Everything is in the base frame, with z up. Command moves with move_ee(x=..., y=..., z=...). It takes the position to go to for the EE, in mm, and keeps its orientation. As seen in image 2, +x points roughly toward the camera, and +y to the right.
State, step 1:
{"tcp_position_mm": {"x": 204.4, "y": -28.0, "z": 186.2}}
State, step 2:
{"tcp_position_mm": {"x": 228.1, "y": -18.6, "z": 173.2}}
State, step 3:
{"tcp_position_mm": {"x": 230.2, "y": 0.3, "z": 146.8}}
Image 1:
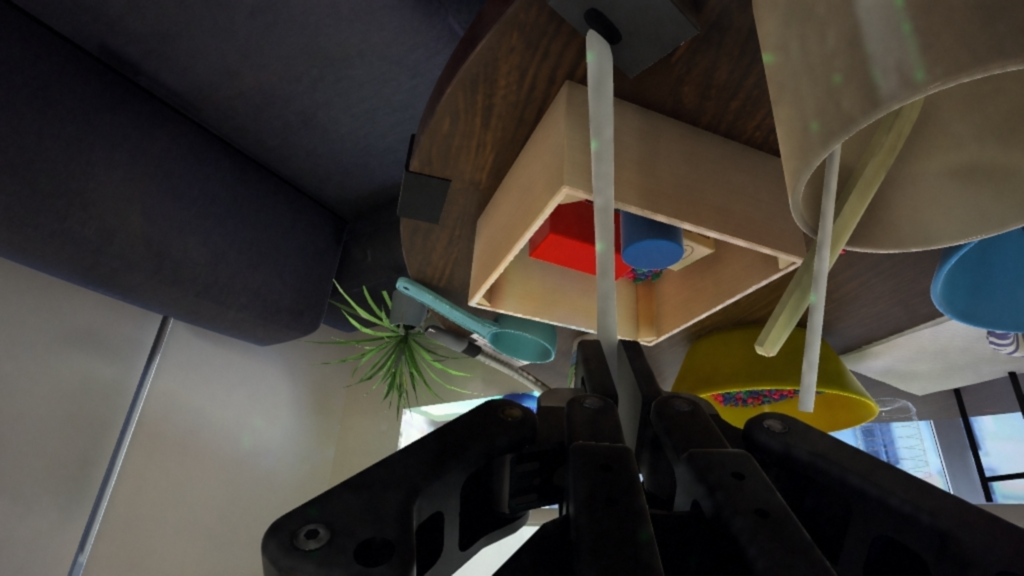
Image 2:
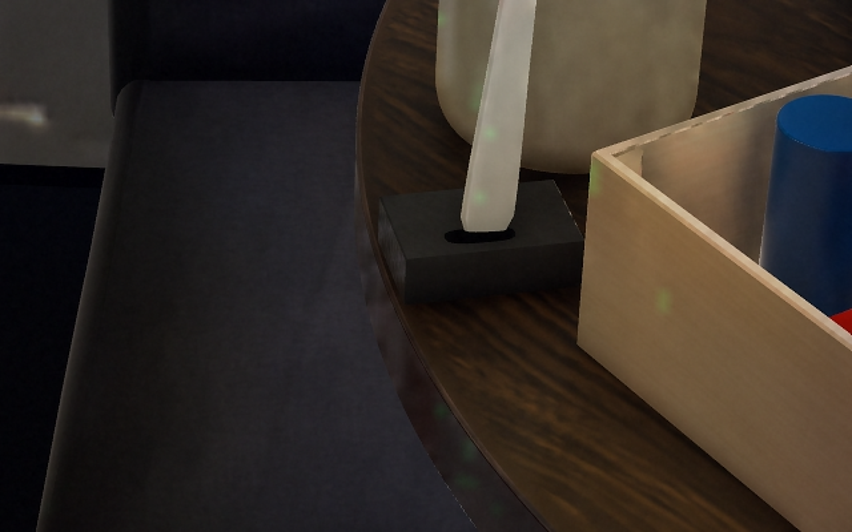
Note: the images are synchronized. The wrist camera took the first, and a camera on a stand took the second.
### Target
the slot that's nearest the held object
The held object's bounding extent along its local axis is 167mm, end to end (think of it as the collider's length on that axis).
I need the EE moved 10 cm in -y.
move_ee(x=230.2, y=-99.7, z=146.8)

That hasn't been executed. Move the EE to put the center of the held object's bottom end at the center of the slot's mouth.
move_ee(x=228.0, y=-1.3, z=143.2)

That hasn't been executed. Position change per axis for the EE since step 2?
{"x": 2.1, "y": 18.9, "z": -26.4}
